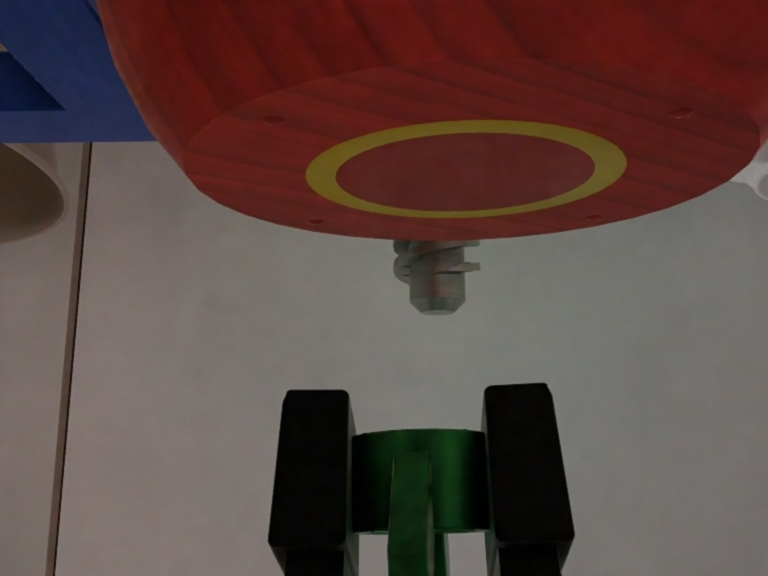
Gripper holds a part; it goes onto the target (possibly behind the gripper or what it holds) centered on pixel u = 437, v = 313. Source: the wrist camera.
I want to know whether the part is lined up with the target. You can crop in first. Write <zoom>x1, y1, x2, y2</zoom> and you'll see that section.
<zoom>210, 226, 560, 576</zoom>
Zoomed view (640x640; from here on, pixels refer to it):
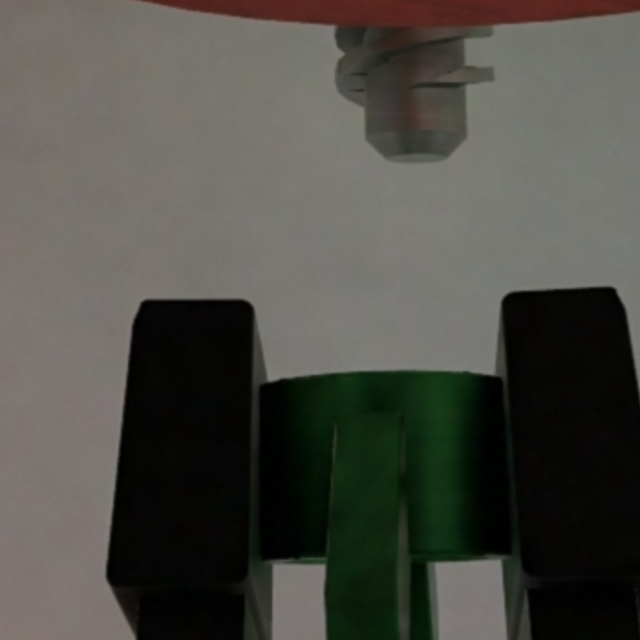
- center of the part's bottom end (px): (383,386)
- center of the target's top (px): (415,159)
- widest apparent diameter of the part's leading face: 275 px
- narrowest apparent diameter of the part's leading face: 37 px
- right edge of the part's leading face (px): (520,382)
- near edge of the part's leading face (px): (381,366)
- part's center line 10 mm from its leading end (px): (387,544)
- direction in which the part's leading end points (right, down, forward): [-0.02, -0.95, 0.30]
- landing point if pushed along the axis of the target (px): (385,157)
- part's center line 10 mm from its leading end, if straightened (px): (381,543)
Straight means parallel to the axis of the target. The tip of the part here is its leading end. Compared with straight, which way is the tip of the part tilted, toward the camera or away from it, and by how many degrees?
Away from the camera, 5°
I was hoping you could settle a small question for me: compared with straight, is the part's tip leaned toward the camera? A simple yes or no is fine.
No
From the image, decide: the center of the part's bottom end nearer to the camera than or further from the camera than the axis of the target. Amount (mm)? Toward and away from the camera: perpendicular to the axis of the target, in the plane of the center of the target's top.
nearer, 0.7 mm
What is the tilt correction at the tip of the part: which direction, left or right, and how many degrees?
Right, 2°
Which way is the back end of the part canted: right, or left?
It's canted right.
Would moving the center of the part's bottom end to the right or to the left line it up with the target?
right
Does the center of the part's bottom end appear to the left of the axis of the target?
yes
